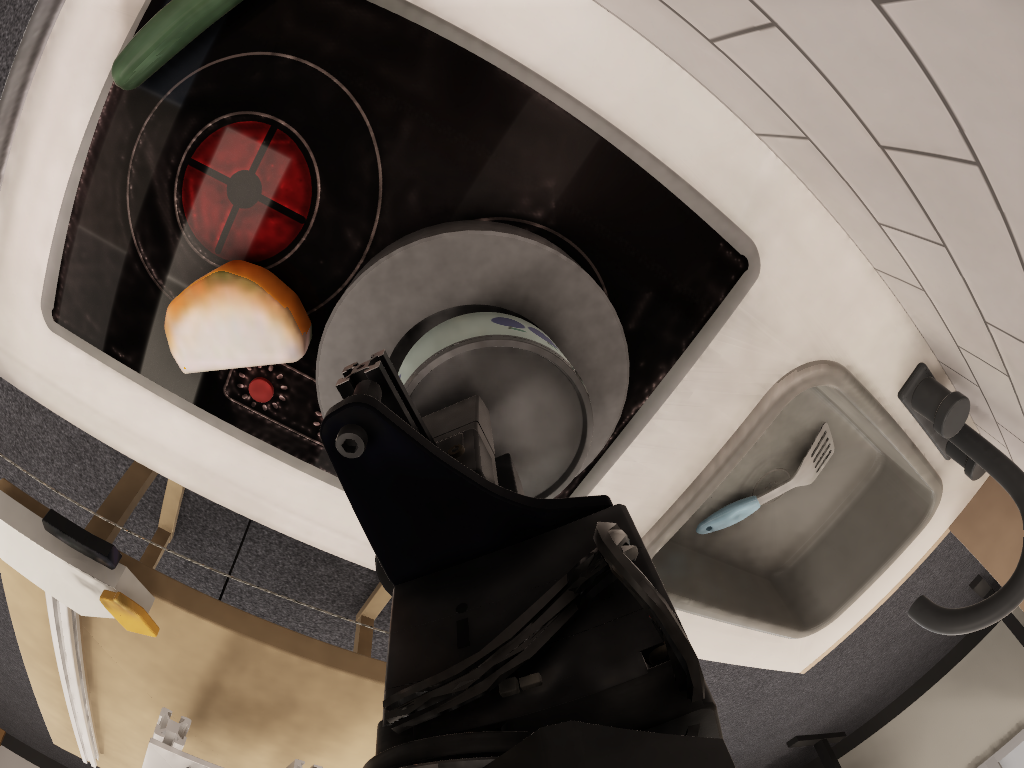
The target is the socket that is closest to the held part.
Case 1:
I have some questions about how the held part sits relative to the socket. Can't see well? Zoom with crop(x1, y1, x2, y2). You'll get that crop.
crop(280, 120, 670, 510)
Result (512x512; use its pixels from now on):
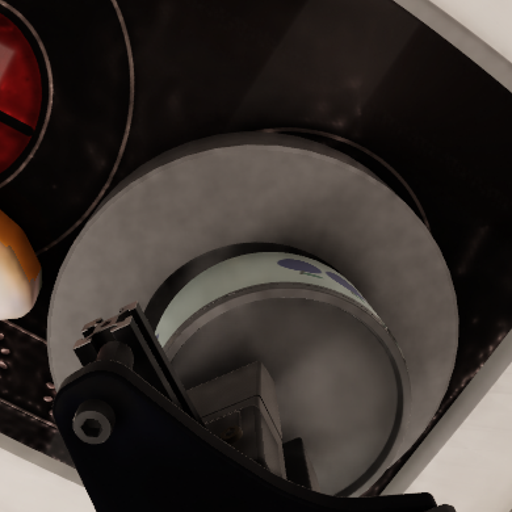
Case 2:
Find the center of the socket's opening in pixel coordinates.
[255, 357]
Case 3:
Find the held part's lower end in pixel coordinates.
[267, 366]
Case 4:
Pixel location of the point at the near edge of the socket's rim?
[241, 243]
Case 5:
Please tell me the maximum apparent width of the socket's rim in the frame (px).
239 px
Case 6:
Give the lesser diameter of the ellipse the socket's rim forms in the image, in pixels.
211 px
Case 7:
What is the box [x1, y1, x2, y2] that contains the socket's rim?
[135, 242, 373, 455]
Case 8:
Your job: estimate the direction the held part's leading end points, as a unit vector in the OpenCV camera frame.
[-0.16, -0.37, 0.91]
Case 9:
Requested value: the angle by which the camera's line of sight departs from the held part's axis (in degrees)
24 degrees
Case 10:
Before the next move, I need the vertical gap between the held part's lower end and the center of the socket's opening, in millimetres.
4.9 mm
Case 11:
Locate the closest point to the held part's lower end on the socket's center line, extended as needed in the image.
[256, 365]
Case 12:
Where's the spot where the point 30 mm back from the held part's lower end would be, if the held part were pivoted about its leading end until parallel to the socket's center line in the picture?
[276, 426]
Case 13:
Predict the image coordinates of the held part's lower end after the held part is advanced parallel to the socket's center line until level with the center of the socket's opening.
[266, 357]
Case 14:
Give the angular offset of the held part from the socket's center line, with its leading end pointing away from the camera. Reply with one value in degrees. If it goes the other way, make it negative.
4
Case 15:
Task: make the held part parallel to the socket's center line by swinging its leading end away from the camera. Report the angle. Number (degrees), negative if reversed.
-4
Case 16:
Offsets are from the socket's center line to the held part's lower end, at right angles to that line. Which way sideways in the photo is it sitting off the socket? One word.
right
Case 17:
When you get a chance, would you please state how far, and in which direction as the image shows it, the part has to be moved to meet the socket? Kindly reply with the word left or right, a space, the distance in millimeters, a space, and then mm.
left 3.0 mm
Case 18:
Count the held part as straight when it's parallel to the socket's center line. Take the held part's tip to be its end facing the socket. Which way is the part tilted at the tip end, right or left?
Left
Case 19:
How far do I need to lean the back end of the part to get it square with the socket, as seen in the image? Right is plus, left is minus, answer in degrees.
-3°
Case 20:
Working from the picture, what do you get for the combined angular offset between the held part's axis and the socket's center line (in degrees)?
5 degrees
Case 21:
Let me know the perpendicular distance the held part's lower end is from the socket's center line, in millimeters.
3.0 mm
